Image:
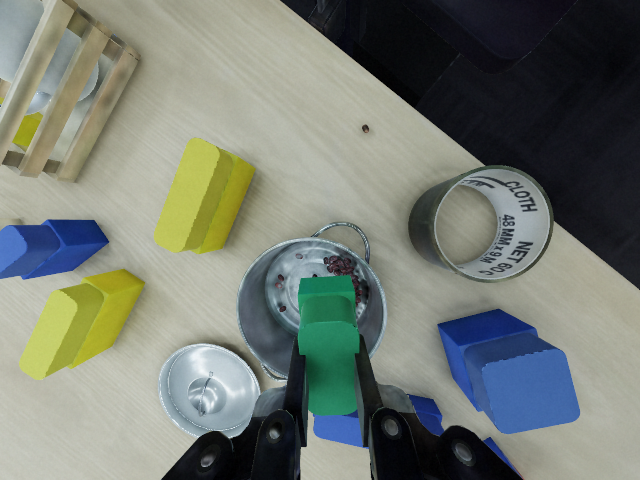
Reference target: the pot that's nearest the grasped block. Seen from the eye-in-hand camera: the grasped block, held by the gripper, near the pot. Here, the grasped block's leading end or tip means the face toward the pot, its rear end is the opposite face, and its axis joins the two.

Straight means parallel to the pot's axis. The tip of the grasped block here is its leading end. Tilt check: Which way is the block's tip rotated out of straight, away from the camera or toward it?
The tip is rotated 12.0° toward the camera.
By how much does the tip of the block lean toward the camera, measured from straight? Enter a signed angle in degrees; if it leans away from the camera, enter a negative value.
12.0°
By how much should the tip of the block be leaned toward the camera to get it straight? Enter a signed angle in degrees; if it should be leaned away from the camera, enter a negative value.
-12.0°
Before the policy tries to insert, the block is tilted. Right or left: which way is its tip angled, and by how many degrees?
Left, 6.6 degrees
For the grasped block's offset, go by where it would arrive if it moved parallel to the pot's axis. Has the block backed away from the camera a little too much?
No
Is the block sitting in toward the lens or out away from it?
in
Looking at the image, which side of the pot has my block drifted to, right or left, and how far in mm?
Right, 14.1 mm
